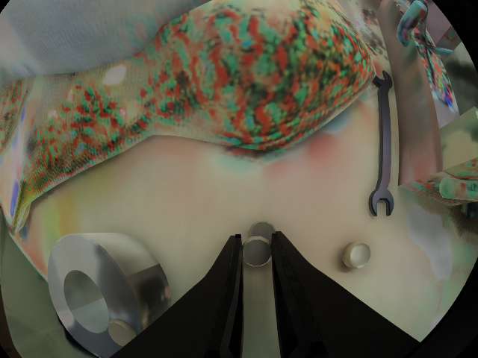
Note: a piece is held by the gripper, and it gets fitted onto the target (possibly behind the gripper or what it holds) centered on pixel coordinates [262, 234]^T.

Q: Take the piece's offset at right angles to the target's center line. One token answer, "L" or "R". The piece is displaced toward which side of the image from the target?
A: L
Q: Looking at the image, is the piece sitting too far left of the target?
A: Yes
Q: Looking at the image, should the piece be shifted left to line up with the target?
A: No
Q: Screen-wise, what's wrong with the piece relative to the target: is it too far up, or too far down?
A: It's too far down on the screen.
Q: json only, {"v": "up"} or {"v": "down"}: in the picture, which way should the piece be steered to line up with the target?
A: {"v": "up"}
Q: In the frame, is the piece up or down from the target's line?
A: It's down from the line in the frame.
